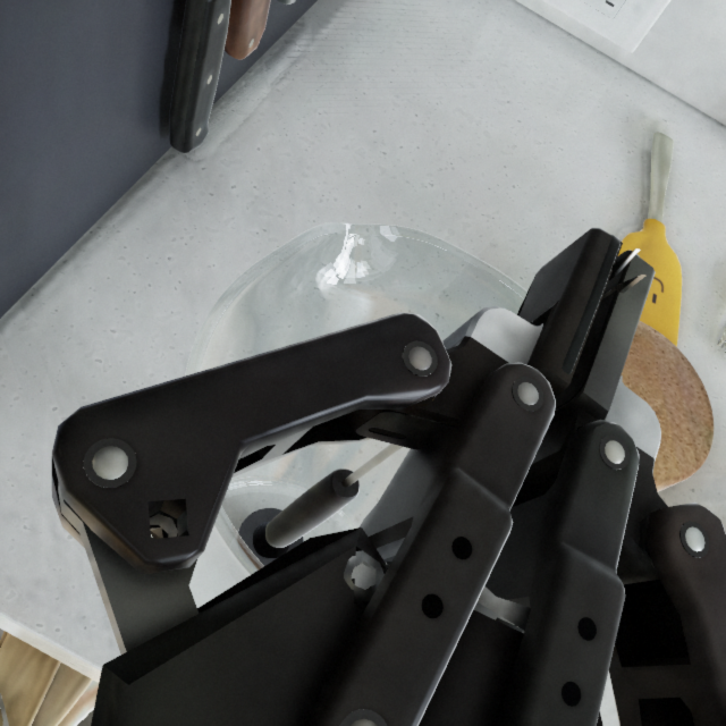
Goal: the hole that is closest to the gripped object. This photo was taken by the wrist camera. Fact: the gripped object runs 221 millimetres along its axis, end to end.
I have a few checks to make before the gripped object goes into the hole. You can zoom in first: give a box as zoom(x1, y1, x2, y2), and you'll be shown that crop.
zoom(210, 490, 330, 610)
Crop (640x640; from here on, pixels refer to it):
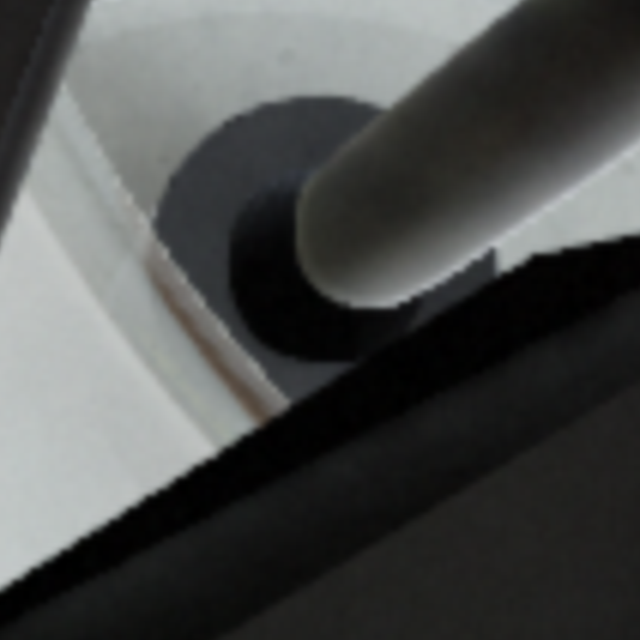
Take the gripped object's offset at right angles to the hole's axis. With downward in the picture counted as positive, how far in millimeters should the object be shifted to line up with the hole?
-3 mm
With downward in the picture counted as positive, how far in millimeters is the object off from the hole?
+3 mm
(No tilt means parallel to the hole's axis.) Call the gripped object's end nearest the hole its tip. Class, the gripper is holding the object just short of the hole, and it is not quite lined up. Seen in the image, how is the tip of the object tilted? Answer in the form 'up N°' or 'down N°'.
up 4°
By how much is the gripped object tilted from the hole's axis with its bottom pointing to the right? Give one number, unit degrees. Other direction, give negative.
-5
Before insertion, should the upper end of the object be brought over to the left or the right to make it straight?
left
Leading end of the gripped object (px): (361, 236)
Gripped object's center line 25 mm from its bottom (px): (461, 161)
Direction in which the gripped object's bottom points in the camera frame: [-0.39, 0.41, 0.83]
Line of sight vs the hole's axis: 20°
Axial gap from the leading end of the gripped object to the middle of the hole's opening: 17 mm
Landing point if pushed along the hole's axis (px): (317, 299)
